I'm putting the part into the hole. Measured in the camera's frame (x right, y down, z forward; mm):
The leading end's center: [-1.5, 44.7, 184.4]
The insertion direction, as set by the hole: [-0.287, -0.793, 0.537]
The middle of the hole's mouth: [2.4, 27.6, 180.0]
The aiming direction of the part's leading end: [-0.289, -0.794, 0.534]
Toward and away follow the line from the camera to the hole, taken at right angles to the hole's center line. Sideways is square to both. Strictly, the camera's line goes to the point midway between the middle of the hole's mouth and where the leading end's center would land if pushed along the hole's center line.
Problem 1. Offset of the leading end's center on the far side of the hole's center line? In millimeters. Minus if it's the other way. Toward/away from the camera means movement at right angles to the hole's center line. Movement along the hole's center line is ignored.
12
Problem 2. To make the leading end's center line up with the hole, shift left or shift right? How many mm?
Right, 9 mm
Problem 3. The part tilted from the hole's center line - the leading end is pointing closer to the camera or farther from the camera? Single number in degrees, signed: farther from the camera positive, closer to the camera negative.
0
